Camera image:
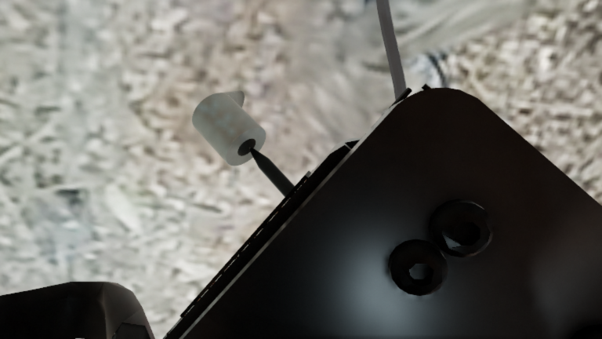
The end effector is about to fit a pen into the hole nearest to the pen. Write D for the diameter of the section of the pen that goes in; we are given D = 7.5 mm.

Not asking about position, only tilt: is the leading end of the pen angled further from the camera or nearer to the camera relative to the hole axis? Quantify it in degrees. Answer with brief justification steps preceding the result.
If it were straight, the pen would be seen about 60° from end-on
It's seen about 57° from end-on
Its tail end leans 60 - 57 = 3° nearer to the camera, so its leading end points further from the camera
Answer: 3° further
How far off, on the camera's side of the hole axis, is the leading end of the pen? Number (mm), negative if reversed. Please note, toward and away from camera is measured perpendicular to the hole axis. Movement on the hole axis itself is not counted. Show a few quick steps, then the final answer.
Leading end at [249, 147], hole at [246, 147]
Gap along the axis ≈ 0.4 mm
Pushed straight in, it lands at [249, 146]
Its miss has a component of 1.1 px further from the camera
Scale that way ≈ 0.92 px/mm
Offset = 1.1 / 0.92 = 1.2 mm
Answer: -1.2
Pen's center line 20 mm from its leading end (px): [271, 171]
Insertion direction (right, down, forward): [-0.68, -0.65, 0.33]
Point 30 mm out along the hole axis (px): [282, 183]
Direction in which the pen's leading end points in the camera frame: [-0.64, -0.66, 0.39]
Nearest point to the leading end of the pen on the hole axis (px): [247, 147]
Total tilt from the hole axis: 4°
